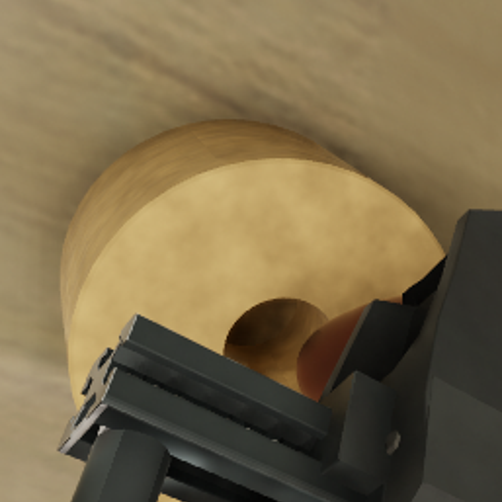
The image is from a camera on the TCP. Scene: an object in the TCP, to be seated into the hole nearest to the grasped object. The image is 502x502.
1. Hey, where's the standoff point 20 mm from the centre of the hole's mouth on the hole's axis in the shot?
(307, 392)
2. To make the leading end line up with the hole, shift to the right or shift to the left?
left
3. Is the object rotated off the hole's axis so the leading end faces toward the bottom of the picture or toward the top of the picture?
down
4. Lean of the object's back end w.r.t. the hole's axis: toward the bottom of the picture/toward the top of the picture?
up
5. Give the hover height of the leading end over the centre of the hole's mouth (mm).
6.4 mm
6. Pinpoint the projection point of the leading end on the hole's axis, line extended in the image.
(289, 364)
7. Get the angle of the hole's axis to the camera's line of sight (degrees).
23°
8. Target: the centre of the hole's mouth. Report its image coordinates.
(281, 352)
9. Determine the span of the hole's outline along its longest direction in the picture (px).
117 px
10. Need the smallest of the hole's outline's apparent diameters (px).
104 px
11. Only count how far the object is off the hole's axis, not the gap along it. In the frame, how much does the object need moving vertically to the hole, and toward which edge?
3.1 mm, toward the top edge
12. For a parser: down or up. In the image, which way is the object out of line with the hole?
down
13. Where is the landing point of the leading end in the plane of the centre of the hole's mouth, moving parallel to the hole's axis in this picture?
(327, 361)
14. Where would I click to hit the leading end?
(336, 373)
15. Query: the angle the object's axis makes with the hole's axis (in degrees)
33°
